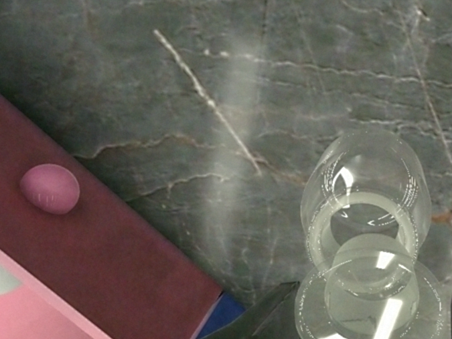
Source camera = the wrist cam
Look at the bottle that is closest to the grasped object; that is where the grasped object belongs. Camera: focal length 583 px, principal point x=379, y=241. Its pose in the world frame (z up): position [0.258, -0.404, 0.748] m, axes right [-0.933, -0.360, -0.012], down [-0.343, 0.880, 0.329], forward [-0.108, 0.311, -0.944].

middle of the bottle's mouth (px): x=362, y=243
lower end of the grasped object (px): x=372, y=268
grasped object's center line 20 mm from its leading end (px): x=371, y=310
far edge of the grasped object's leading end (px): x=369, y=301
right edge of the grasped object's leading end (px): x=412, y=271
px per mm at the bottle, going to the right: 3.4
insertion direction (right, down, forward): [0.01, -0.33, 0.94]
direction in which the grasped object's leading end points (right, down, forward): [0.01, -0.49, 0.87]
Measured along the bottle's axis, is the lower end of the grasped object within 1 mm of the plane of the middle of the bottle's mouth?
no
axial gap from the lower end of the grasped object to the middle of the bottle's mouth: 11.2 mm
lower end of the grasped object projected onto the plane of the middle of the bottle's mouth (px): x=373, y=254
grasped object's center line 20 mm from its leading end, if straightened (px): x=371, y=298
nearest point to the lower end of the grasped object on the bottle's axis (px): x=360, y=256
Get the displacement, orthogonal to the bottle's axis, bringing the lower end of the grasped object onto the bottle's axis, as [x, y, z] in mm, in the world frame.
[4.3, -2.0, 0.0]
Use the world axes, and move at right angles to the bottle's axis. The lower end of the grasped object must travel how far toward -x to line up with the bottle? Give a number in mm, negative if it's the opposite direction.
-4.3
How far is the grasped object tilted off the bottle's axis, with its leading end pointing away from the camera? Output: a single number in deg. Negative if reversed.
-10.0
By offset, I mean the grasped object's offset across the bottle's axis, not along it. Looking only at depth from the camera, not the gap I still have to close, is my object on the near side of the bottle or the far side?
It's on the far side.
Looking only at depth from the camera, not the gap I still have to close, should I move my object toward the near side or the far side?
Toward the near side.
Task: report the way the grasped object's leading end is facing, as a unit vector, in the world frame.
[0.06, -0.16, -0.98]
